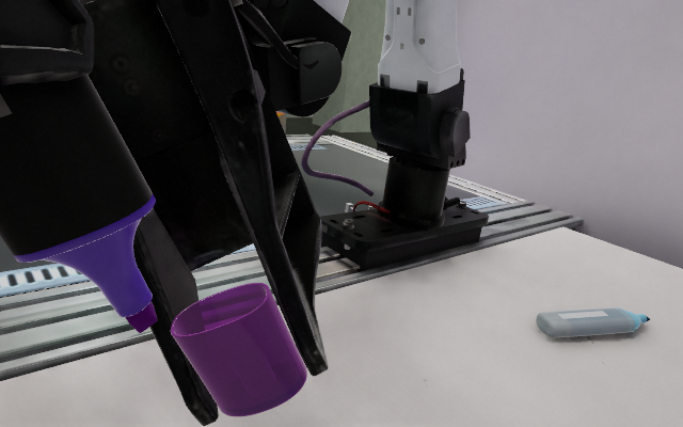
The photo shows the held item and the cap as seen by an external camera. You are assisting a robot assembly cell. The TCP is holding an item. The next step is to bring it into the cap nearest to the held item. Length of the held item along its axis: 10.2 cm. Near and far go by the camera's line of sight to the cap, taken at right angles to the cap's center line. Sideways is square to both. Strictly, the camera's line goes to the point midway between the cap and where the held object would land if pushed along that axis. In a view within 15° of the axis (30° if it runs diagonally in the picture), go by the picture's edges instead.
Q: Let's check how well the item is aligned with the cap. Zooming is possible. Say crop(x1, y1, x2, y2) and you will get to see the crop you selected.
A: crop(0, 37, 390, 427)
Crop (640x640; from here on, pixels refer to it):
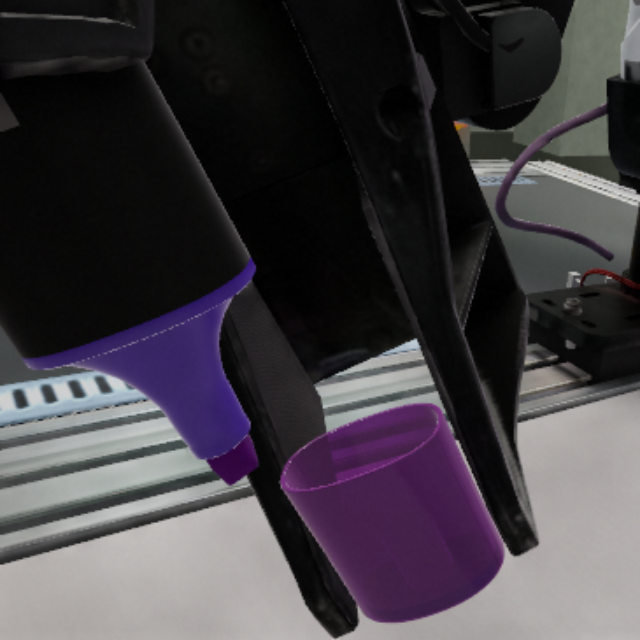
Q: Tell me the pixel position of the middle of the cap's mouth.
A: [361, 445]
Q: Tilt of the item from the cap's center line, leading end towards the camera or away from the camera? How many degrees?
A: 0°
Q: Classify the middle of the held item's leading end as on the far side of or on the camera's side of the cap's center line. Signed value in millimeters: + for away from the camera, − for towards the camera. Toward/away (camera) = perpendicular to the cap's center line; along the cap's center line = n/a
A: -10.7
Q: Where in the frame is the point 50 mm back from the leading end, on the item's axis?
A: [28, 126]
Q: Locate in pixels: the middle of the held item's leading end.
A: [246, 479]
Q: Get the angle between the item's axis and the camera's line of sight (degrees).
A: 62°
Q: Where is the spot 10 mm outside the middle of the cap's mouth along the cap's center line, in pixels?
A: [333, 395]
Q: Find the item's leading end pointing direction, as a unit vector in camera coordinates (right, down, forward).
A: [0.30, 0.85, 0.43]
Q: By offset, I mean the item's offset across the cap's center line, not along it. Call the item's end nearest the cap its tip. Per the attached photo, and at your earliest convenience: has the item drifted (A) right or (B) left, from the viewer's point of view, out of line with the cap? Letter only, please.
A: B
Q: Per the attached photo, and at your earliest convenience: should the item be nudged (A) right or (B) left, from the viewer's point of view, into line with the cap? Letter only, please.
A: A
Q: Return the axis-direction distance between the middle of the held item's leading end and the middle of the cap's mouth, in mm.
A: 11.0 mm
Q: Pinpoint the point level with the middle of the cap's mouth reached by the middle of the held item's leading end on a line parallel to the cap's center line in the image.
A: [284, 537]
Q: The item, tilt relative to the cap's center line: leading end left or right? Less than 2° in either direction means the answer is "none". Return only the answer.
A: none
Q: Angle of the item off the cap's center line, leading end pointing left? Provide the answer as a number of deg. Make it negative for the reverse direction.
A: 1
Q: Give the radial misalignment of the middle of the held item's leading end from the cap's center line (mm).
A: 18.9 mm
